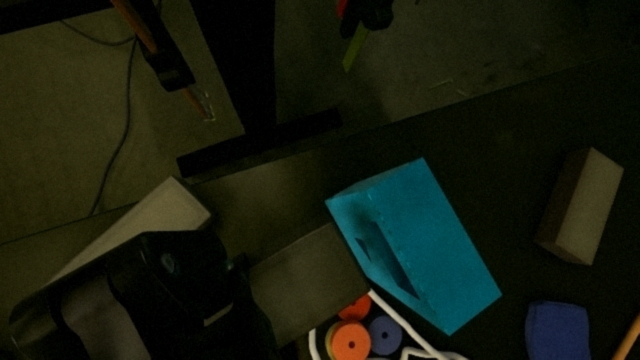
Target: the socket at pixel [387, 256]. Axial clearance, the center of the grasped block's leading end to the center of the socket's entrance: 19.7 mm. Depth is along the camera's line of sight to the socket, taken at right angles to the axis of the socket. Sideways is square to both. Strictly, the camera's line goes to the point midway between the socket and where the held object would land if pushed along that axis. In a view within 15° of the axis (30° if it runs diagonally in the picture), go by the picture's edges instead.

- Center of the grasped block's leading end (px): (347, 247)
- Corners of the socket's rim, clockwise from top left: (360, 220), (376, 221), (421, 301), (397, 286)
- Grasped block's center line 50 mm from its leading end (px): (277, 290)
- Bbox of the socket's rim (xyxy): [360, 220, 421, 301]
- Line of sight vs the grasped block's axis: 85 degrees
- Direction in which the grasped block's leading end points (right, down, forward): [0.86, -0.49, 0.12]
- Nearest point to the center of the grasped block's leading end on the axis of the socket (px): (362, 273)
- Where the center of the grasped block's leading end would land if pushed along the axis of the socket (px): (372, 231)
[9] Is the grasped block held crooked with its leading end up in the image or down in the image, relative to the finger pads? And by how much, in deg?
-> Down, 1 degree
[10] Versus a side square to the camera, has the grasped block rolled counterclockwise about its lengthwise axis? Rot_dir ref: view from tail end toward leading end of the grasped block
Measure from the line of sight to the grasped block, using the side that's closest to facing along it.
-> No
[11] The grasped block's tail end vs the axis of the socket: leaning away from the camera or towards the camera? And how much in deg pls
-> Away, 4 degrees
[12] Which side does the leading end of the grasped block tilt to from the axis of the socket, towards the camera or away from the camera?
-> Towards
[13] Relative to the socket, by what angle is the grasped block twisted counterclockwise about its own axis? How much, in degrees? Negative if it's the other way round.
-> -10
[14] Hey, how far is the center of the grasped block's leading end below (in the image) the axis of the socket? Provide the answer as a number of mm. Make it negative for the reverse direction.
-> -18
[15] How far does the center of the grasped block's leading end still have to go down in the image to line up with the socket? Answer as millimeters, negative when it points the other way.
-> +18
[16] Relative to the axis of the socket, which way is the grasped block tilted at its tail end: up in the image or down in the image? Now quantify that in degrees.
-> Up, 1 degree
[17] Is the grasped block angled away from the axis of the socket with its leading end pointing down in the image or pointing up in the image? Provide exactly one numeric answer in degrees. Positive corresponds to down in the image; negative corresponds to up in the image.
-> +1
